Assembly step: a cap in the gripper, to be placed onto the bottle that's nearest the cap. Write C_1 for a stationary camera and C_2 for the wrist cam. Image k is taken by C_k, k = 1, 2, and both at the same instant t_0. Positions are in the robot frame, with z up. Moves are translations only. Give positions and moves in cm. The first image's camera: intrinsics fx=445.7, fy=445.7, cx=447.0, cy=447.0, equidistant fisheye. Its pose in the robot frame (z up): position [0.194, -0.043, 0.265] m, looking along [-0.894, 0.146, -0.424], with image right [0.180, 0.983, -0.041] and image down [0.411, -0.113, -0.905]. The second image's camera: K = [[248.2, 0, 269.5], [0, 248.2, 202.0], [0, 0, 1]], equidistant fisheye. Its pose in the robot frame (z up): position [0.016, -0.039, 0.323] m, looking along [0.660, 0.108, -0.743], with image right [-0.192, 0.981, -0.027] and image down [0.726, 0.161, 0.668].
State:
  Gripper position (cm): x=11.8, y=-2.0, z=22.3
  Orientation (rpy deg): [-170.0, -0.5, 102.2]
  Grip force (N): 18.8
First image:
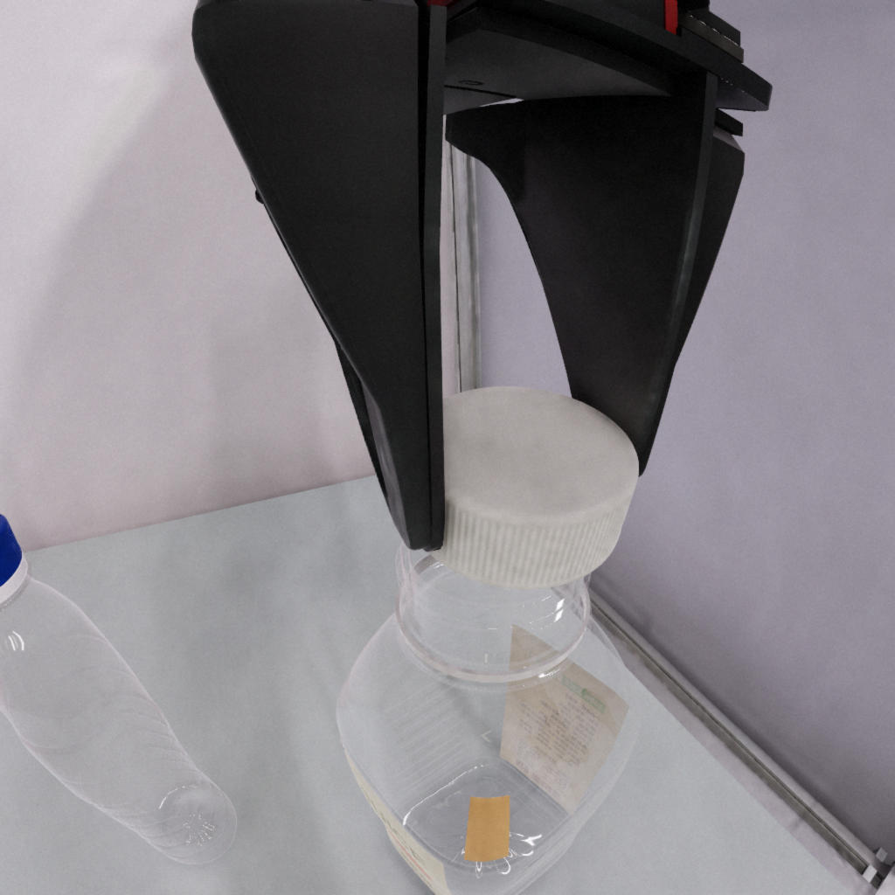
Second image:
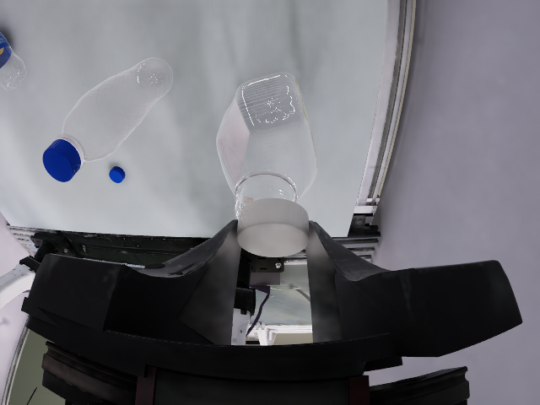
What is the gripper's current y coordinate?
-2.0 cm
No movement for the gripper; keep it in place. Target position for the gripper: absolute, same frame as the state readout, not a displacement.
x=11.8, y=-2.0, z=22.3
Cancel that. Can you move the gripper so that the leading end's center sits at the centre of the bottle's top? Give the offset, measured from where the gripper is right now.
x=0.3, y=-0.5, z=-0.6
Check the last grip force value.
18.8 N
